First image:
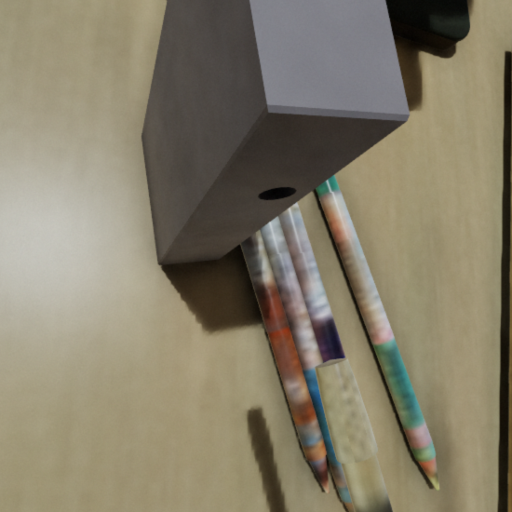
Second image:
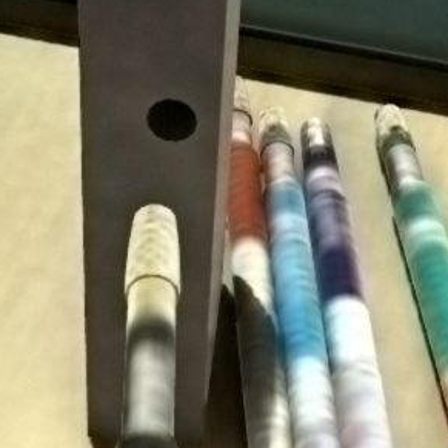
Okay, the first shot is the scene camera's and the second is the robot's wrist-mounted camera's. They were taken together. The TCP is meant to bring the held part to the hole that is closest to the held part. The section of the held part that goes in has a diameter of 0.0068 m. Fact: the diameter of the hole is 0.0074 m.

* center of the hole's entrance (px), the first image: (277, 193)
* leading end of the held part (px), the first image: (330, 359)
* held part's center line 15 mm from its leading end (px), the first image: (356, 452)
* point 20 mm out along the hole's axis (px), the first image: (294, 298)
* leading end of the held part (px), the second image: (155, 219)
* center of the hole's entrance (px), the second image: (171, 120)
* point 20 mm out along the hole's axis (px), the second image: (156, 209)
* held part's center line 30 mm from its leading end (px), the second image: (149, 377)
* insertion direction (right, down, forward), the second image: [0.08, -0.76, 0.65]
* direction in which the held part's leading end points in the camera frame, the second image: [-0.01, -0.73, 0.69]
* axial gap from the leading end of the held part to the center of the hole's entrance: 31.0 mm
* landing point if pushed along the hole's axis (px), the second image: (179, 77)
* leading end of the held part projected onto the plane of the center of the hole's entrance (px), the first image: (298, 179)
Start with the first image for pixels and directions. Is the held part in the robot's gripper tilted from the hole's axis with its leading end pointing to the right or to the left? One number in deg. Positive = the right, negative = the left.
-6
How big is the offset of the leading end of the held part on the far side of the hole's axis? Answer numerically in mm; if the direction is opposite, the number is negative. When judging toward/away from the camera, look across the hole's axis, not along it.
-6.2
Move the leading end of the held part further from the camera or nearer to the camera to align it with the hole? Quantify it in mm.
further, 6.2 mm
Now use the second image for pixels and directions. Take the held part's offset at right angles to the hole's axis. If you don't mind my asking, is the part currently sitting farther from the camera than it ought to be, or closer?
closer
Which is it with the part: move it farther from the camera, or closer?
Move it farther from the camera, 7.5 mm.
